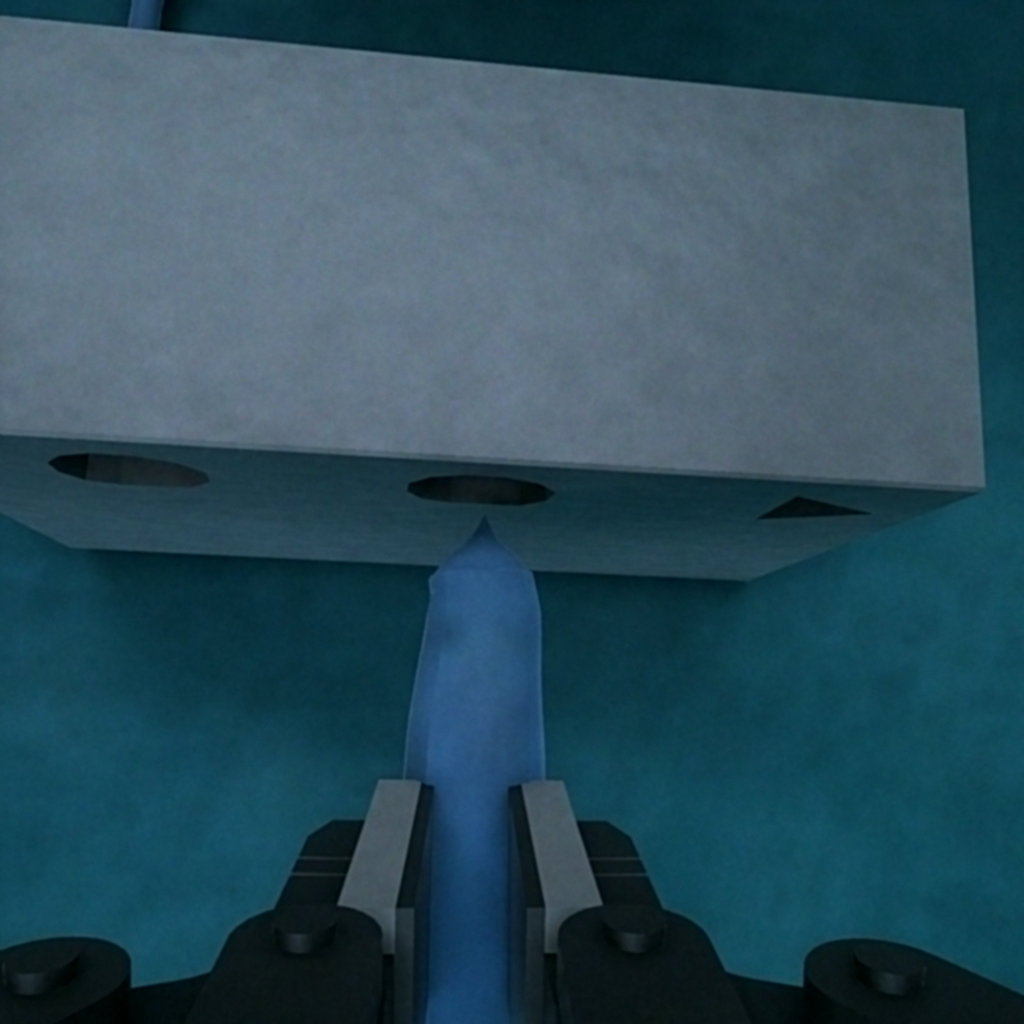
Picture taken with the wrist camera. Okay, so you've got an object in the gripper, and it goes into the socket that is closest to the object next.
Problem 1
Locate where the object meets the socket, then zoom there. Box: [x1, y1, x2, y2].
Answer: [210, 394, 840, 1024]
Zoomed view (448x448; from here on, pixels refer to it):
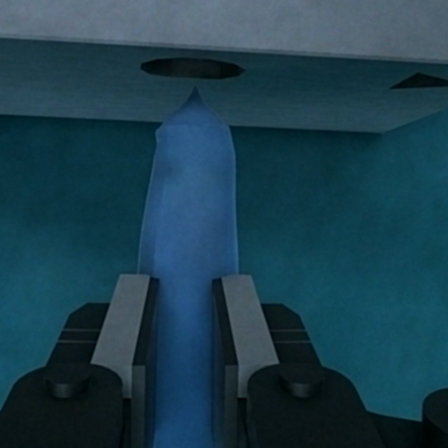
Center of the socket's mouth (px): [192, 69]
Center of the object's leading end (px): [195, 85]
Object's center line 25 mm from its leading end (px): [189, 223]
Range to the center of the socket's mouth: 13.2 cm
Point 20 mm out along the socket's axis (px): [188, 181]
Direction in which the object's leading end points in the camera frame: [0.04, -0.97, 0.25]
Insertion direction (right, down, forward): [0.03, -0.98, 0.20]
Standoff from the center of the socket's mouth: 2.2 mm
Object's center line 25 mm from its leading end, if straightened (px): [189, 223]
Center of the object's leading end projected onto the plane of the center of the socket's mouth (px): [196, 73]
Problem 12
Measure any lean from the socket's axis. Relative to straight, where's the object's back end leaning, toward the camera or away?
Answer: It's leaning toward the camera.
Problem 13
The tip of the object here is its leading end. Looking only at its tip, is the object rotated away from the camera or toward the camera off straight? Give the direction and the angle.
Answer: Away from the camera, 3°
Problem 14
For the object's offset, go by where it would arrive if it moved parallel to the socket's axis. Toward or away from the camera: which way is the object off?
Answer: Away from the camera
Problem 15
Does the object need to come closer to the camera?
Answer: Yes.
